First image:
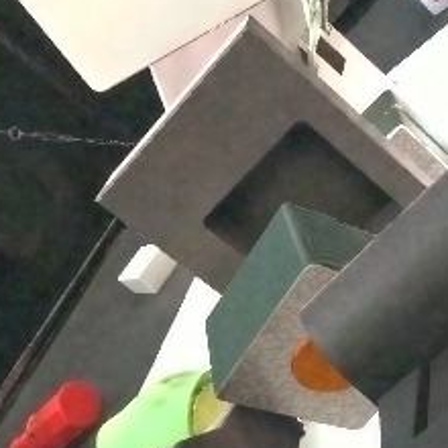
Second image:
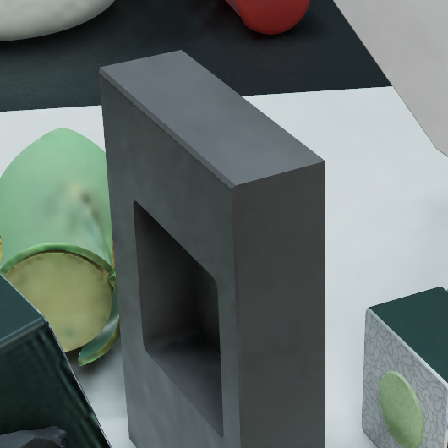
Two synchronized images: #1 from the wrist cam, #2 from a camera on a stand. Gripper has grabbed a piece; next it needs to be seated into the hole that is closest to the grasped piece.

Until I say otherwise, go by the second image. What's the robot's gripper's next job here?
Tilt the piece's back end 13° up in the image and 8° closer to the camera, pivoting on its leading end. Turn it 12° clockwise, as seen from its back end. Move the piece 1.0 mm up in the image and 4.8 mm closer to the camera. Then guide it straight in.

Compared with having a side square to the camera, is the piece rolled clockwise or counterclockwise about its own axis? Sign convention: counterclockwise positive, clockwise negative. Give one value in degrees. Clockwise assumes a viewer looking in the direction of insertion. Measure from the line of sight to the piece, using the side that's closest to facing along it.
-26
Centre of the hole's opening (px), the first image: (304, 218)
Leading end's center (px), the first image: (310, 285)
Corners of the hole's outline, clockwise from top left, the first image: (300, 117), (409, 213), (307, 306), (199, 222)
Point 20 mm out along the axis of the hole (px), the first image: (307, 256)
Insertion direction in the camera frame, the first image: [0.02, -0.39, 0.92]
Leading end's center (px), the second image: (59, 360)
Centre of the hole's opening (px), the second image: (177, 317)
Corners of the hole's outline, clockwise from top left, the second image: (132, 197), (217, 281), (224, 441), (143, 348)
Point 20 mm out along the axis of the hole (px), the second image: (85, 346)
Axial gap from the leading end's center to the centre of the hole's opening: 24.5 mm
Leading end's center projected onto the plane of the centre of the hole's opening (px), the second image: (171, 324)
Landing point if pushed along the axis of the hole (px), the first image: (305, 234)

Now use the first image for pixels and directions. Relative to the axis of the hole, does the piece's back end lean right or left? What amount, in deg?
Right, 11°
